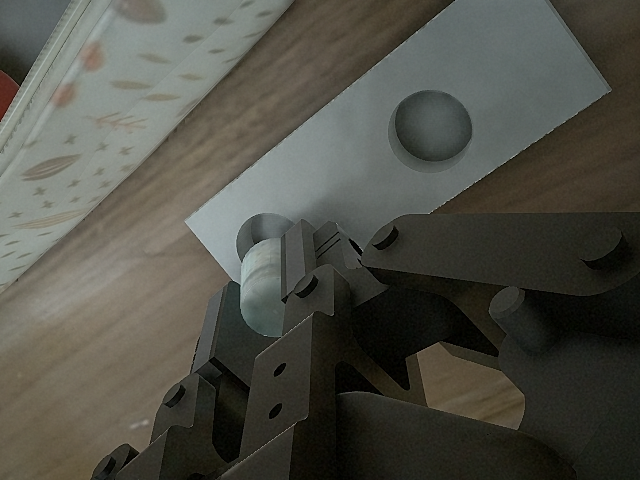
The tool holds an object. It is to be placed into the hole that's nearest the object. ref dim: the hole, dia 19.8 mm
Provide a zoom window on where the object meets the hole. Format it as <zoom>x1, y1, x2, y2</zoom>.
<zoom>210, 200, 370, 360</zoom>
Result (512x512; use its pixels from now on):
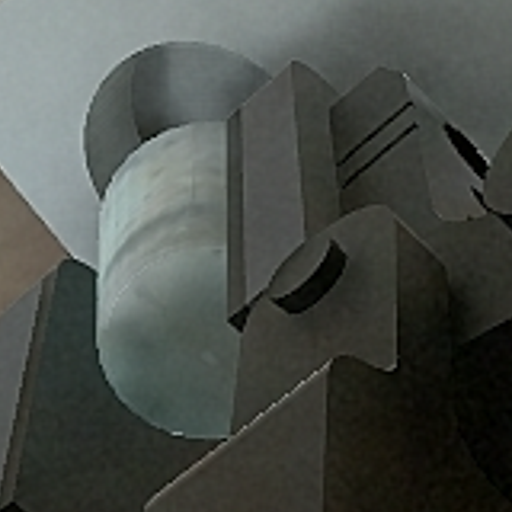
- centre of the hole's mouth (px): (196, 155)
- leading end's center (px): (216, 230)
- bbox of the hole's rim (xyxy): [84, 41, 310, 264]
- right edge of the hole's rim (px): (311, 165)
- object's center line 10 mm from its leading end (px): (213, 283)
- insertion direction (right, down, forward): [0.24, -0.34, 0.91]
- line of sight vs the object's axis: 24 degrees
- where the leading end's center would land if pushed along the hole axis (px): (247, 190)
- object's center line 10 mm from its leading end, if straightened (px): (177, 280)

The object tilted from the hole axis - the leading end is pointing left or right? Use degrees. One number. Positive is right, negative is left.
-16

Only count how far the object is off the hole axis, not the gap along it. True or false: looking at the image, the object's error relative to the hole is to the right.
True

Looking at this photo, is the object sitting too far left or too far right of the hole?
It's sitting too far right.

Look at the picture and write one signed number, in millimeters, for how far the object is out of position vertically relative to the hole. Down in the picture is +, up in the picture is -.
+2.7 mm

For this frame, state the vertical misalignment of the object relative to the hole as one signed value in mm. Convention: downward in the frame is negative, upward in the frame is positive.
-2.7 mm
